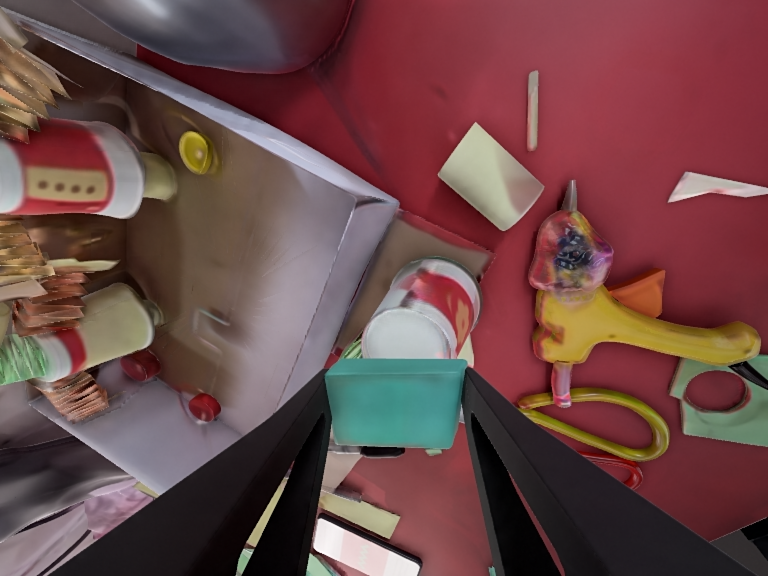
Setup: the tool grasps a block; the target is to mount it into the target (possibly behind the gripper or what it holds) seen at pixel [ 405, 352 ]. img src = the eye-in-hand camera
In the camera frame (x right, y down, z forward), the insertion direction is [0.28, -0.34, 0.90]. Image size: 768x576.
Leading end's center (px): [401, 396]

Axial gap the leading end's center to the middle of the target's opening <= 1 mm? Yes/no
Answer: No
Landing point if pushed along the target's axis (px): [421, 336]

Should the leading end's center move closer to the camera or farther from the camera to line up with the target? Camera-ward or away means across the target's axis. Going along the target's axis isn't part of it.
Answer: Farther

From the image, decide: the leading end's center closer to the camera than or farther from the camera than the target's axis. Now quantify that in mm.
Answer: Closer, 13.4 mm

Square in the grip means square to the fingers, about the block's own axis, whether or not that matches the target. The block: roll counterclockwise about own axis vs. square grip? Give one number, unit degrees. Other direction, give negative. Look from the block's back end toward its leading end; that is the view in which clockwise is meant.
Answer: -1

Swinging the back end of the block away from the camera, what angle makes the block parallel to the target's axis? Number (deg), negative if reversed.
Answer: -5

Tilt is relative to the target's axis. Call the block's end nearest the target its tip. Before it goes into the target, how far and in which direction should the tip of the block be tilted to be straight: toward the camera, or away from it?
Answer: 5° away from the camera
